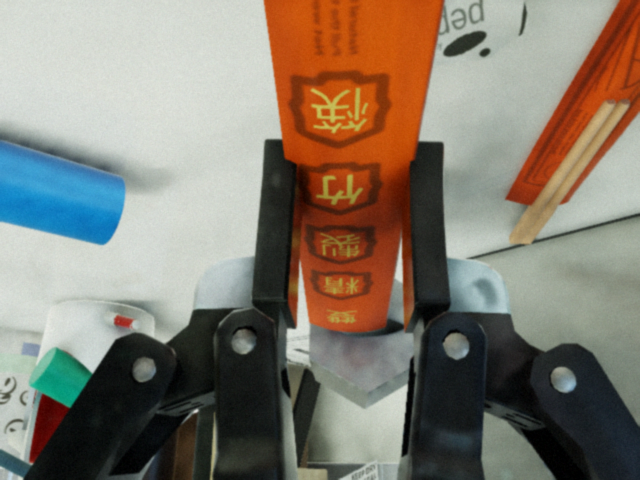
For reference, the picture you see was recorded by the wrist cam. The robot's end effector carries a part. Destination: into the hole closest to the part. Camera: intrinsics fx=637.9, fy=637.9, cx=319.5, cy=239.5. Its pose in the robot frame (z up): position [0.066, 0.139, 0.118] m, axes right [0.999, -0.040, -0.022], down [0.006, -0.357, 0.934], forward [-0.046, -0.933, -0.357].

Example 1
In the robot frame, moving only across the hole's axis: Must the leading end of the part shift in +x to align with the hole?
yes

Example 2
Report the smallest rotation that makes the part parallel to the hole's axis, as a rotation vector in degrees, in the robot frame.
[6, 0, 0]

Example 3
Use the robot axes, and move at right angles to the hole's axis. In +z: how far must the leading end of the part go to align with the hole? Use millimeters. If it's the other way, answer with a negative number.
-1

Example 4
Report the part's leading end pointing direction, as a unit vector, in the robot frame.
[-0.01, -0.99, 0.10]

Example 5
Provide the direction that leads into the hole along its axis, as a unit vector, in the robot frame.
[0.00, -1.00, 0.00]

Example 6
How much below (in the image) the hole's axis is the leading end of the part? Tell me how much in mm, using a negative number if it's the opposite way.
0

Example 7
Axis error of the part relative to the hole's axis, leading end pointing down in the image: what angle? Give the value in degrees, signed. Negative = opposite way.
6

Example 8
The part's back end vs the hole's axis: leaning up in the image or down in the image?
up

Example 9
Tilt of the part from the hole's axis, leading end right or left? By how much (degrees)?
left, 1°

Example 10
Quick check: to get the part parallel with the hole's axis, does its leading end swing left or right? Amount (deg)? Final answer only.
right, 1°
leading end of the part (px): x=347, y=325
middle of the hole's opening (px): x=367, y=325
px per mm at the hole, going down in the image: 2.8
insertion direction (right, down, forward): [0.04, 0.36, 0.93]
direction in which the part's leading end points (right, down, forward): [0.03, 0.45, 0.89]
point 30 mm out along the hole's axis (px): x=369, y=303

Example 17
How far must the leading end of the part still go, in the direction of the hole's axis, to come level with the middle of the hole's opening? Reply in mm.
Unclear when looking along the axis: roughly 0 to 8 mm. A side view would settle it.
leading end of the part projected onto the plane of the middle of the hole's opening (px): x=347, y=327
